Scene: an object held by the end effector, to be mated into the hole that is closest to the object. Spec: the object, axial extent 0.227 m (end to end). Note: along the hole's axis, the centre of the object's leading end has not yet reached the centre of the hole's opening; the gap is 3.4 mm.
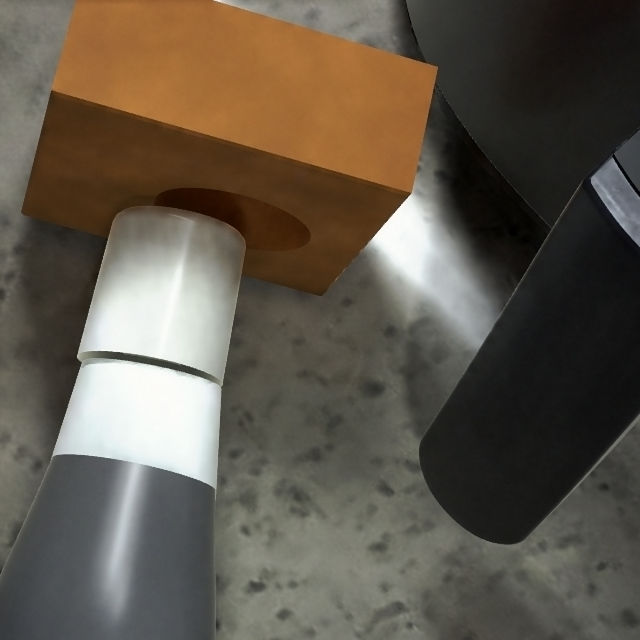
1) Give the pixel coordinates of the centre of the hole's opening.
x=232, y=220
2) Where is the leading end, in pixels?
x=181, y=223
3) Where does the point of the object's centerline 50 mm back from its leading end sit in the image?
x=140, y=434
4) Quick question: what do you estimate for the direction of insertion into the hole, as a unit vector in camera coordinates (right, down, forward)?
[0.20, -0.93, 0.29]
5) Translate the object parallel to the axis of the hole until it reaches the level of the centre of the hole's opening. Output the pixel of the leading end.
x=185, y=210
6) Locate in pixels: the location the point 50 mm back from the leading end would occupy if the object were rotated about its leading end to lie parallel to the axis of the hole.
x=131, y=429
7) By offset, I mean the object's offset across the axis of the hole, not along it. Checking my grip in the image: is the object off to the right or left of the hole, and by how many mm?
Left, 11.1 mm
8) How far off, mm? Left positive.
11.1 mm
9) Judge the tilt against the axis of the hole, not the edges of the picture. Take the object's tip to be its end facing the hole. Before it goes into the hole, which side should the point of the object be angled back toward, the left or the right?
It should be angled back toward the right.
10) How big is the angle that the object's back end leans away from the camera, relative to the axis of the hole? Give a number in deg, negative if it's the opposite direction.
3.8
